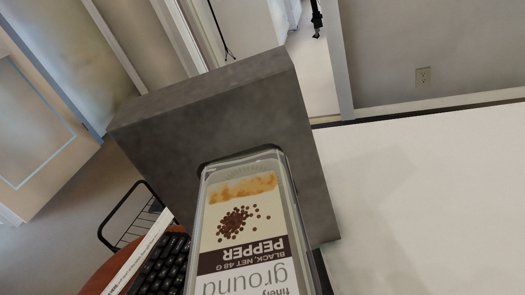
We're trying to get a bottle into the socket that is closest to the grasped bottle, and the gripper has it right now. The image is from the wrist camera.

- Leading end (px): [251, 184]
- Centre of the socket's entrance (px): [249, 184]
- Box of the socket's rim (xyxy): [191, 139, 300, 220]
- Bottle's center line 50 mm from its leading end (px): [258, 279]
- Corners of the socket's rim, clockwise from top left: [191, 166], [278, 139], [300, 199], [225, 220]
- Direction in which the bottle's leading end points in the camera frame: [-0.06, -0.51, 0.86]
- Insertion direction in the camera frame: [-0.07, -0.56, 0.83]
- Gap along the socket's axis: 7.6 mm
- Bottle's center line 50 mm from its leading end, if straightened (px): [259, 283]
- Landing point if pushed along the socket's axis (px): [250, 174]
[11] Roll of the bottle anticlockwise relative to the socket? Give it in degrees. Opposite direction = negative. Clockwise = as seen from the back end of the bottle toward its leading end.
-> -5
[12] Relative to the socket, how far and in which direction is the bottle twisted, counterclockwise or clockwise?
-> It's twisted 5° clockwise.
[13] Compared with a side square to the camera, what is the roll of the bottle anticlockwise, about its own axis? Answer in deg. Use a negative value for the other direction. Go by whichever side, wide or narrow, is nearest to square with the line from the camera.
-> 11
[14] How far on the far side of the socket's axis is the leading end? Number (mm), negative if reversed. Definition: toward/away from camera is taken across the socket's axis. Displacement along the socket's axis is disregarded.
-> -7.1
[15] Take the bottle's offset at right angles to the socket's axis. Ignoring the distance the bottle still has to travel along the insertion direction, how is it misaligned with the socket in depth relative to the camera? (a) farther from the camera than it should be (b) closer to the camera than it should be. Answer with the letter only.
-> b
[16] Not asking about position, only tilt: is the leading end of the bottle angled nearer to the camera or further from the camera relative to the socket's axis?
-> Further
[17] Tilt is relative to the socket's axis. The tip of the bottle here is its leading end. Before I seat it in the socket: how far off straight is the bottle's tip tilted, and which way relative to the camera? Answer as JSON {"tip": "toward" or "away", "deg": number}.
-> {"tip": "away", "deg": 3}
